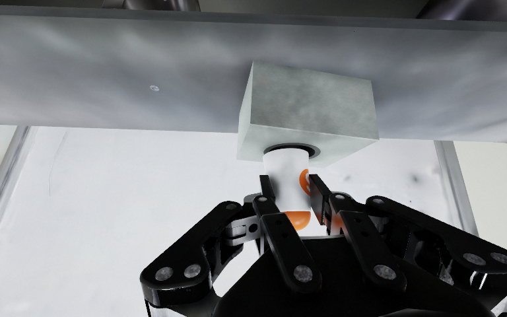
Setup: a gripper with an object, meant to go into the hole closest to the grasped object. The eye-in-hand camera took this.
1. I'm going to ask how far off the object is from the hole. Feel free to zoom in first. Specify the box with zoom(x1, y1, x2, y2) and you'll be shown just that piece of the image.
zoom(240, 110, 370, 240)
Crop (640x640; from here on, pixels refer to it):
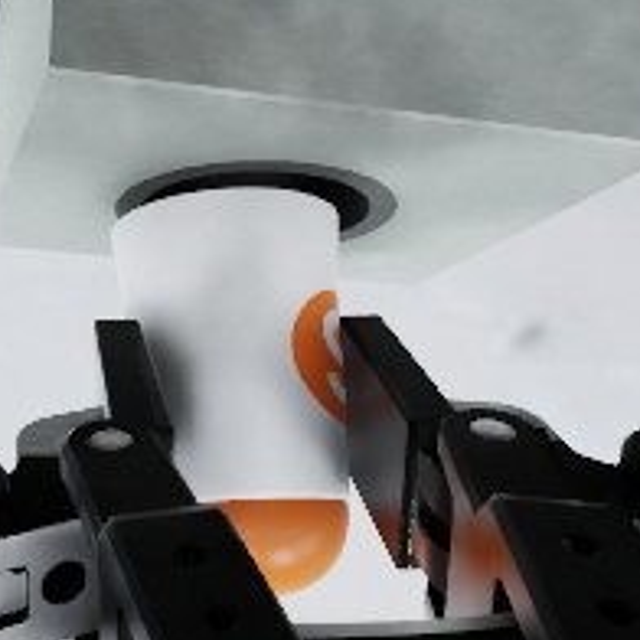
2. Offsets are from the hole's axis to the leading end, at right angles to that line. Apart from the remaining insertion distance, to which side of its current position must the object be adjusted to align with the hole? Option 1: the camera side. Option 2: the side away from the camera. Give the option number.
2
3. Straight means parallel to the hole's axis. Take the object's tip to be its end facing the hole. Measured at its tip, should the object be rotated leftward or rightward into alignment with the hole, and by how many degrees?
Rightward, 4°
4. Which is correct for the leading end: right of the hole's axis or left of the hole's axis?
left
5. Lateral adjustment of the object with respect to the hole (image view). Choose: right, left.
Right
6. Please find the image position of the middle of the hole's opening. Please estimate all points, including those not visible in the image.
[253, 212]
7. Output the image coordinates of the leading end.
[222, 228]
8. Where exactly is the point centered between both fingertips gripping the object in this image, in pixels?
[232, 374]
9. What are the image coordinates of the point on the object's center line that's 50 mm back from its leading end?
[250, 546]
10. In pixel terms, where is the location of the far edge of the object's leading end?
[224, 261]
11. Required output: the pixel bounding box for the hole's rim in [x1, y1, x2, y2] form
[140, 171, 370, 245]
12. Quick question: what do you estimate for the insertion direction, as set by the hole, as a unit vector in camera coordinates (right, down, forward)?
[0.04, -0.95, 0.30]
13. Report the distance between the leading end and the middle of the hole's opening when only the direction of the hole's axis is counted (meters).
0.004 m
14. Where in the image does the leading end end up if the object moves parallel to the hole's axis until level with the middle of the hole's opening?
[222, 206]
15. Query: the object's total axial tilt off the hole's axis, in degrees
4 degrees
